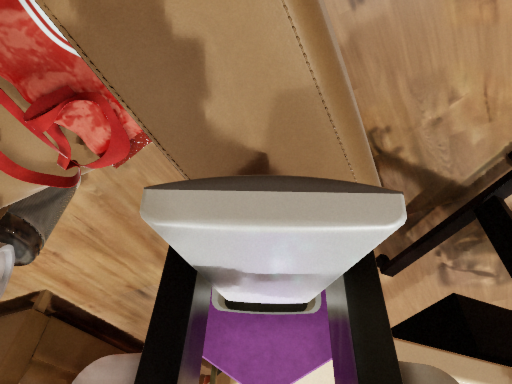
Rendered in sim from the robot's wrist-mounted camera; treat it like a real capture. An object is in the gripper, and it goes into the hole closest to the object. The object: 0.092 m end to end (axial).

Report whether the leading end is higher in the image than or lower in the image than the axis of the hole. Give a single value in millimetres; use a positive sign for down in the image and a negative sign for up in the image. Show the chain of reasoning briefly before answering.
Leading end at (267, 292), hole at (266, 294)
Gap along the axis ≈ 5.6 mm
Pushed straight in, it lands at (267, 293)
Its miss has a component of 1.0 px up in the image
Scale that way ≈ 2.72 px/mm
Offset = 1.0 / 2.72 = 0.4 mm
So: -0.4
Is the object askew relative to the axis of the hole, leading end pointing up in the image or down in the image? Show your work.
Leading end at (267, 292)
50 mm back along its center line: (268, 266)
If it were straight, that would be at (268, 278)
The difference has a component of 12.0 px up in the image
At about 4.41 px/mm, that's 12.0 / 4.41 = 2.7 mm
Its rear end leans asin(2.7 / 50) = 3° that way, so its leading end points down in the image
So: Down
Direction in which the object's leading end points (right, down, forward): [0.03, 0.39, 0.92]
